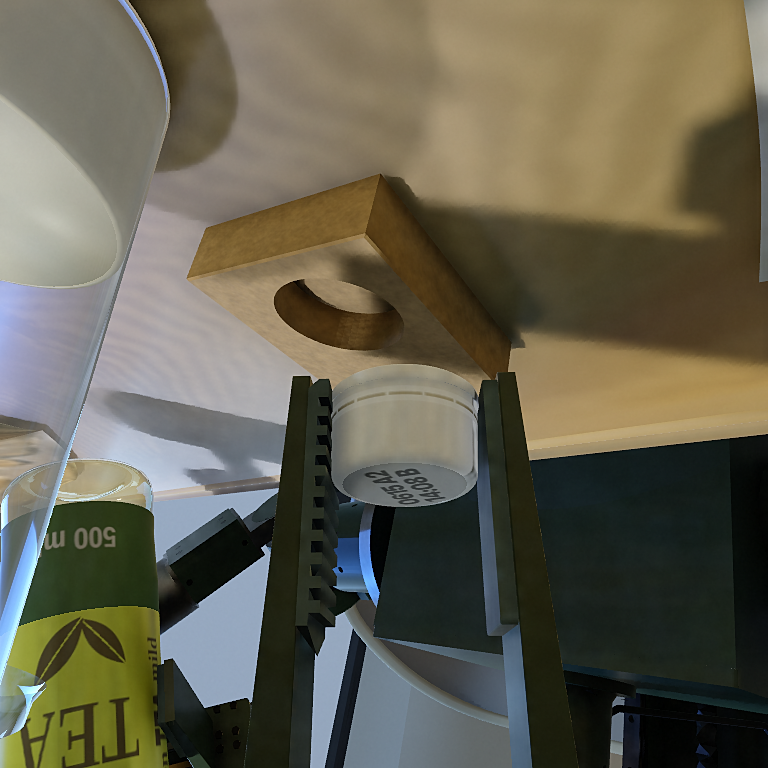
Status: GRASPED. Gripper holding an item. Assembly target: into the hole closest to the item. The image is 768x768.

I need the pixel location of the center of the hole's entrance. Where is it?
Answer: (338, 317)
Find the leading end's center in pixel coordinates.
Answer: (403, 399)
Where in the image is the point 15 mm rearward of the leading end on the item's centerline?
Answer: (404, 464)
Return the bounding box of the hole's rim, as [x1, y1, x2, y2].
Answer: [273, 278, 404, 350]
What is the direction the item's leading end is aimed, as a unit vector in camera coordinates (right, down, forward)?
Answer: [0.01, -0.87, 0.49]
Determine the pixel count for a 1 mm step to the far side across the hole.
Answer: 2.0
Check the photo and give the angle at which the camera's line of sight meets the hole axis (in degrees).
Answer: 61°
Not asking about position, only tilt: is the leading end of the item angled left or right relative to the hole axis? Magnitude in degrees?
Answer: Left, 10°
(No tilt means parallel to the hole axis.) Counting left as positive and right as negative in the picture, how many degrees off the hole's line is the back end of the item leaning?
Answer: -10°
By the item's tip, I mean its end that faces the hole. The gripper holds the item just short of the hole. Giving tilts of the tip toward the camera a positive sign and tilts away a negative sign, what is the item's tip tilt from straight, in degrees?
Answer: -6°
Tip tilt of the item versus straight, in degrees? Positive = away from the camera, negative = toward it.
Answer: +6°
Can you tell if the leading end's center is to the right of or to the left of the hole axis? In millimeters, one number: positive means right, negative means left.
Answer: 19
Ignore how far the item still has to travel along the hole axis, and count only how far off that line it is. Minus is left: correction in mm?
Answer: -19 mm
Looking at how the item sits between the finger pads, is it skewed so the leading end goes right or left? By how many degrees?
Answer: 0°
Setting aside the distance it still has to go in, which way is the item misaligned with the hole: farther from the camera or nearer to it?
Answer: Nearer
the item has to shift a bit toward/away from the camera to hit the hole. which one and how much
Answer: away, 13 mm
